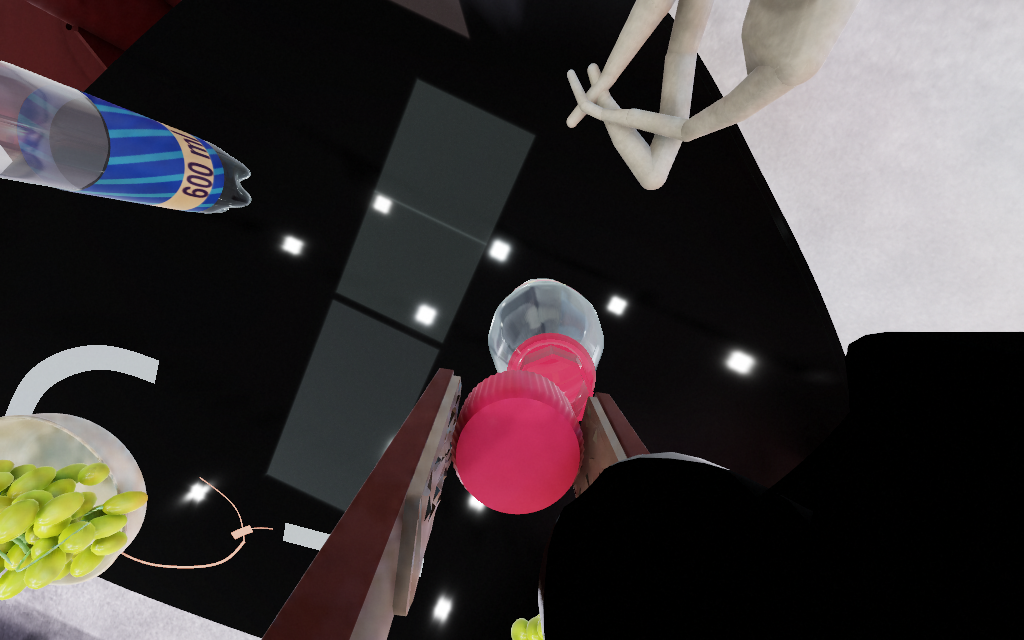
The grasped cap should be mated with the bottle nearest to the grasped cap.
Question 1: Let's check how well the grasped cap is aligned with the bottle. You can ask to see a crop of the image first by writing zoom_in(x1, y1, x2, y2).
zoom_in(390, 280, 640, 530)
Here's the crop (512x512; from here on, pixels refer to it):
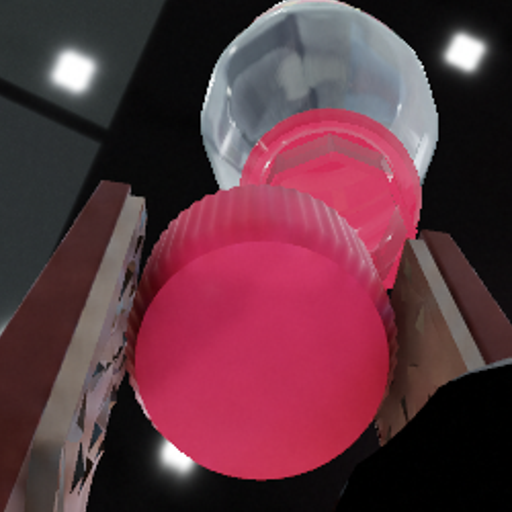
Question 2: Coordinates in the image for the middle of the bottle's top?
(333, 231)
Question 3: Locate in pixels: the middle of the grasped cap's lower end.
(259, 297)
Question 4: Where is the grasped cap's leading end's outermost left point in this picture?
(141, 300)
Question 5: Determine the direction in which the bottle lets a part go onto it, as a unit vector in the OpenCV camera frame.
[0.07, -0.14, 0.99]
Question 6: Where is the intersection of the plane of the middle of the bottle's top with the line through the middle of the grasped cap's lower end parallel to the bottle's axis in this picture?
(265, 246)
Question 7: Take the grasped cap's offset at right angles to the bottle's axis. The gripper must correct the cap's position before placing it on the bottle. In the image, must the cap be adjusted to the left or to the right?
To the right
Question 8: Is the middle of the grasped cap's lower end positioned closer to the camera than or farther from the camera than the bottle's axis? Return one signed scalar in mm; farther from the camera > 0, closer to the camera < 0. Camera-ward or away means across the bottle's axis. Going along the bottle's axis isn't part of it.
2.4
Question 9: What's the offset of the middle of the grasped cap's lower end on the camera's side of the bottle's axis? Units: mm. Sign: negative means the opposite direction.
-2.4
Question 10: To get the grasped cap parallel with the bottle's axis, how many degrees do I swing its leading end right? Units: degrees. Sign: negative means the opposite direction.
4
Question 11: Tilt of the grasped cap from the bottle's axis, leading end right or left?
left
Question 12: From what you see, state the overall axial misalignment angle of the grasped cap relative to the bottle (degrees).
4 degrees
